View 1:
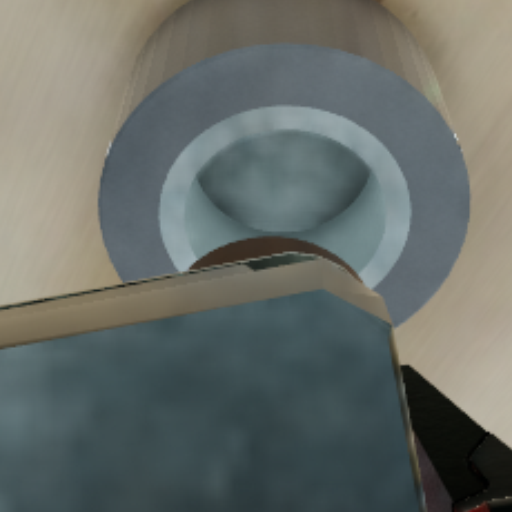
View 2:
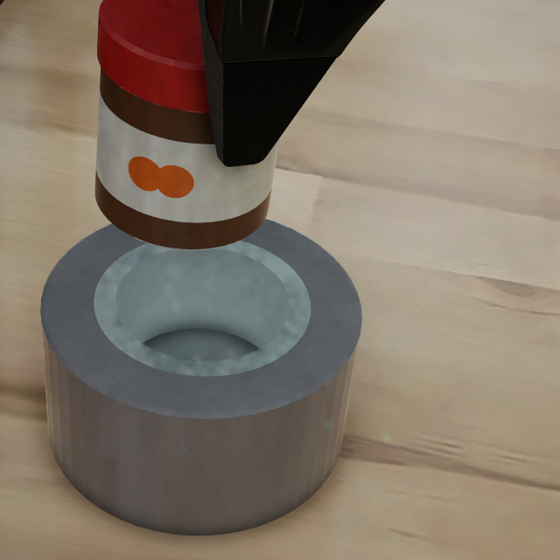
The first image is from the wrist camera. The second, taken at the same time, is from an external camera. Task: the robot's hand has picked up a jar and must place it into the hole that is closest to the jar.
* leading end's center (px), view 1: (269, 322)
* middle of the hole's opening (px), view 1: (285, 220)
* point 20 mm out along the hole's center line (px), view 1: (287, 269)
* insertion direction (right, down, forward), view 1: [-0.03, -0.56, 0.83]
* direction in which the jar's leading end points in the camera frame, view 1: [-0.04, -0.51, 0.86]
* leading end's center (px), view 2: (181, 201)
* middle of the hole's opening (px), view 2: (203, 300)
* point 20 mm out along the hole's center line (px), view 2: (206, 242)
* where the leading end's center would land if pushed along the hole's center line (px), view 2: (178, 294)
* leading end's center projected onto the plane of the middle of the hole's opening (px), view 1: (268, 241)
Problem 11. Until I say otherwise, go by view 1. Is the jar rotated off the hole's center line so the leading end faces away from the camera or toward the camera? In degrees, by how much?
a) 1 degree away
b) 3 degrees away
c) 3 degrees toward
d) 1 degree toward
b
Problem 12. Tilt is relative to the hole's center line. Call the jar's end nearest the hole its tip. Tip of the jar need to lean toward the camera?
Yes
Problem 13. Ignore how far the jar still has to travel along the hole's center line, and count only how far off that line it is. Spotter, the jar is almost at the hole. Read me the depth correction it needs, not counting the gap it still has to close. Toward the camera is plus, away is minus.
+6 mm
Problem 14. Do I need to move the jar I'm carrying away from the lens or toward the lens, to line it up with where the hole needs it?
I need to move it toward the lens.
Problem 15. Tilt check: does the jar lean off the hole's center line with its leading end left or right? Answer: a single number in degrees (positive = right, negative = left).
-1
